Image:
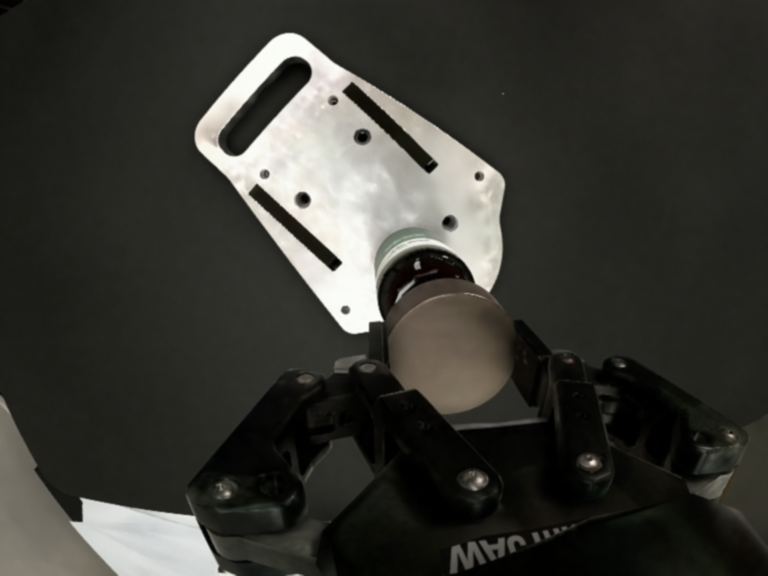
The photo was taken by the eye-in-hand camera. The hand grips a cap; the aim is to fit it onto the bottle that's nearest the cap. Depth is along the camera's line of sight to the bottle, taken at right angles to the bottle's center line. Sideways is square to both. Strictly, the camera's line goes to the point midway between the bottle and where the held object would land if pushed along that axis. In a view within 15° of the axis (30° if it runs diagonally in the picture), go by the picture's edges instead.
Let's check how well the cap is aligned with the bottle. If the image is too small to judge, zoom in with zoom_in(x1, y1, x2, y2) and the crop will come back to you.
zoom_in(280, 160, 510, 390)
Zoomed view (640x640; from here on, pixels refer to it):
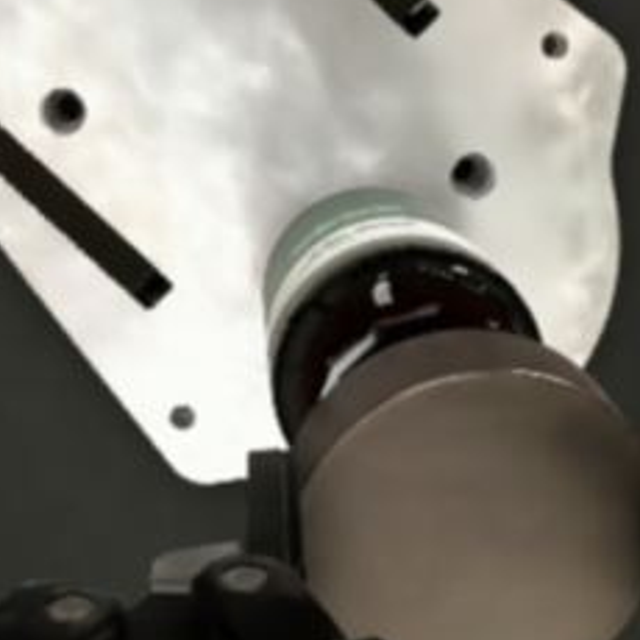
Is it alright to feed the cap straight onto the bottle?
No. Move the cap 0.5 mm right and 11.4 mm farther from the camera. Then push it straight on.
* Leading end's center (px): (459,497)
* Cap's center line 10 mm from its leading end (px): (470,527)
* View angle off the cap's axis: 28 degrees
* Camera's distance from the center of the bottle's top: 22.5 cm
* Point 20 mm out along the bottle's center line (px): (449,466)
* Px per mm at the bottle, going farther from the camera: 4.5
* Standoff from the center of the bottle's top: 54.9 mm
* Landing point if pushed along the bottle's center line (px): (407,381)
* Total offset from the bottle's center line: 11.4 mm
